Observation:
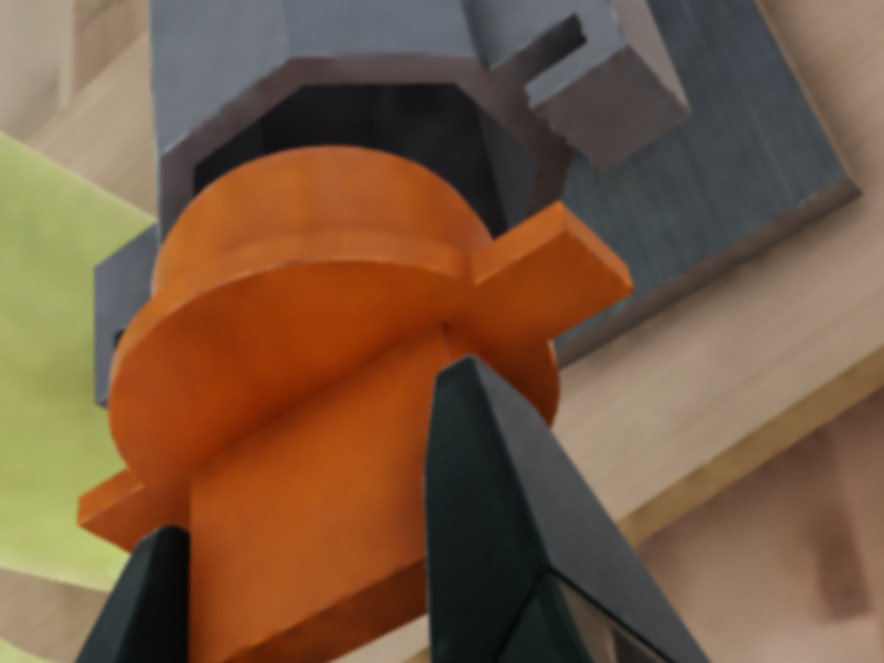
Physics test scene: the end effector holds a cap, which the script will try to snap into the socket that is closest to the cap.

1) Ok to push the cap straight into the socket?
Not yet. Tilt the cap's back end 3.0° to the right and 2.4° further from the camera, pivoting on its leading end. Move the cap 5.3 mm to the right and 2.9 mm further from the camera. Then guide it straight in.
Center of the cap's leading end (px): (325, 265)
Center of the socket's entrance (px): (364, 214)
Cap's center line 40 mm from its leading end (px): (347, 568)
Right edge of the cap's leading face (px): (486, 245)
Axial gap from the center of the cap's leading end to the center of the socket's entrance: 9.7 mm
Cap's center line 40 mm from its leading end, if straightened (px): (371, 574)
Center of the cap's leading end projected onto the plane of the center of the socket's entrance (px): (316, 204)
